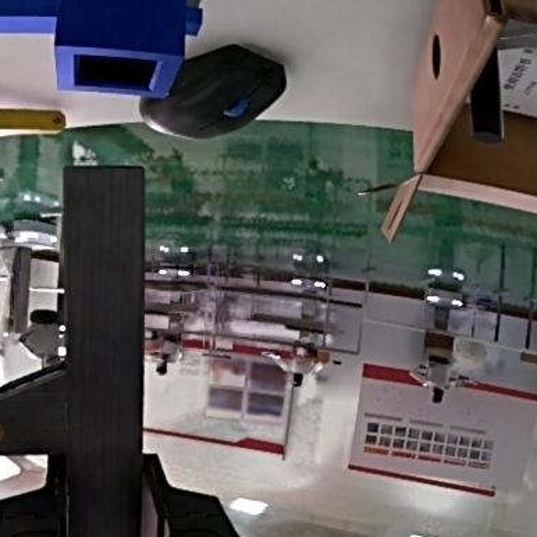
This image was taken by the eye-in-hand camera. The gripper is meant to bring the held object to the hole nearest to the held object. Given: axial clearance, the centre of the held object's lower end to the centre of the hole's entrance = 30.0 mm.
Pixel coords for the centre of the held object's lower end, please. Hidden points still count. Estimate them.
[102, 171]

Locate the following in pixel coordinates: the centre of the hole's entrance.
[115, 73]

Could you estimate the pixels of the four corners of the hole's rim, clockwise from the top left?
[75, 54], [160, 61], [150, 90], [75, 84]

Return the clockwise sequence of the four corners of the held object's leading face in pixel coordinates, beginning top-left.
[62, 164], [145, 165], [136, 178], [64, 178]

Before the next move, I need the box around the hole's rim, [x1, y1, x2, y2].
[75, 54, 160, 90]

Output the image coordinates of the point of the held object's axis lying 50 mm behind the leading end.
[102, 358]

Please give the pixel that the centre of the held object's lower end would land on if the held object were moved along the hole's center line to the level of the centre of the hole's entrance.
[109, 70]

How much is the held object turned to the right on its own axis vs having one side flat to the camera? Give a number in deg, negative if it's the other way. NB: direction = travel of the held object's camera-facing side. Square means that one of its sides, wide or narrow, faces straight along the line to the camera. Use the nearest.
+2.8

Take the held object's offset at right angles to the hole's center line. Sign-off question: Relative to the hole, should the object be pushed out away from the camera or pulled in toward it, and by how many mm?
Out away from the camera, 2 mm

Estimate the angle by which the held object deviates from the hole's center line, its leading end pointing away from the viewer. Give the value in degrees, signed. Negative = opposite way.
-3.4

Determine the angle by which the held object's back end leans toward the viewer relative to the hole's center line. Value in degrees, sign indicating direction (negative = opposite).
-3.4

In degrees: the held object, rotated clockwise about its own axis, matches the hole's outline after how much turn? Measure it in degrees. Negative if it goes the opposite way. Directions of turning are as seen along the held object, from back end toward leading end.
-0.3
